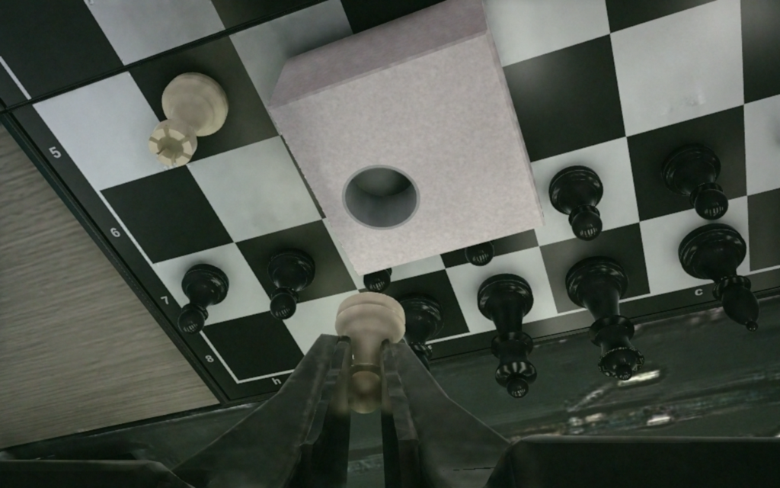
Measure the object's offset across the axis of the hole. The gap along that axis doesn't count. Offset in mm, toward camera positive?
-10 mm
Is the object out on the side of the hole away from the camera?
Yes
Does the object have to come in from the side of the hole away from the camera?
Yes
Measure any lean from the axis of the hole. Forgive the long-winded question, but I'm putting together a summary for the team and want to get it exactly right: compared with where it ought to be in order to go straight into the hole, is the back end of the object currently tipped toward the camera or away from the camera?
Away
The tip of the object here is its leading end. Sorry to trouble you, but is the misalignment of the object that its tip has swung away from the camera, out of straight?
No
